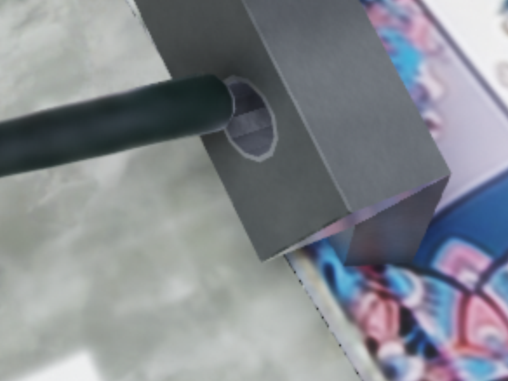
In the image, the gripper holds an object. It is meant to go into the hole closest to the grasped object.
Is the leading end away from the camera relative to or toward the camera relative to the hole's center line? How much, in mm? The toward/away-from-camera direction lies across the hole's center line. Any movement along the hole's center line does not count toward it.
Away, 3.3 mm

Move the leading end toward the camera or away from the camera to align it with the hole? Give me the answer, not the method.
Toward

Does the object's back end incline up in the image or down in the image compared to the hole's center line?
Up

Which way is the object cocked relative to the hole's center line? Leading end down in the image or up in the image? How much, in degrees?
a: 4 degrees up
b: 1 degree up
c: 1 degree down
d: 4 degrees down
d

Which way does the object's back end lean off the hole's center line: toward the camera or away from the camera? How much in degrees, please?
Toward, 7 degrees

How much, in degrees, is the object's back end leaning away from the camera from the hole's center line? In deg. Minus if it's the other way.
-7
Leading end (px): (222, 98)
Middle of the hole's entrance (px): (246, 118)
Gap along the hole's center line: 1.9 mm
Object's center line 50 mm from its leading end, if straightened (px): (28, 160)
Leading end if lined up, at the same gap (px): (239, 120)
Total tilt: 8 degrees
